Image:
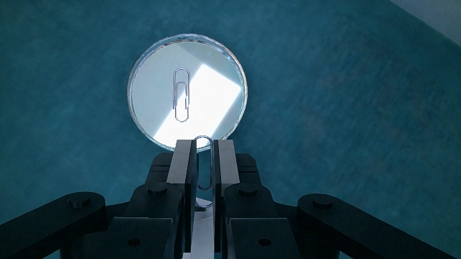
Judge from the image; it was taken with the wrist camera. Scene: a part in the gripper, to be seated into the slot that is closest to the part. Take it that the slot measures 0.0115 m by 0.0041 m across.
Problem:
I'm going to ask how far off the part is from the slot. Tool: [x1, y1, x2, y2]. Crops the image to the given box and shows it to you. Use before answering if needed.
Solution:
[130, 110, 250, 230]
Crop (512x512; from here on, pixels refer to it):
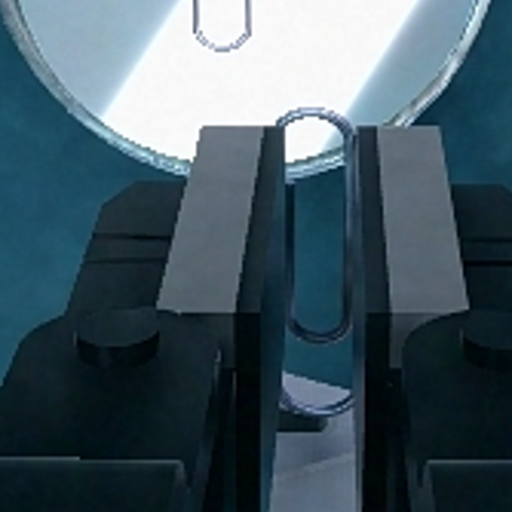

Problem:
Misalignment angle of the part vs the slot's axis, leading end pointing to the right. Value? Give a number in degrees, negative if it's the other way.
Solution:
0.2
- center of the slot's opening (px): (260, 420)
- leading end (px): (317, 416)
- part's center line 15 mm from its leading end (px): (318, 258)
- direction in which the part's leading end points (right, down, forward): [-0.02, 0.94, 0.34]
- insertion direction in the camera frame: [-0.03, 0.94, 0.33]
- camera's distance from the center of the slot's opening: 17.4 cm
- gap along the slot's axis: 1 mm
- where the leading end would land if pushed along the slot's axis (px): (317, 430)
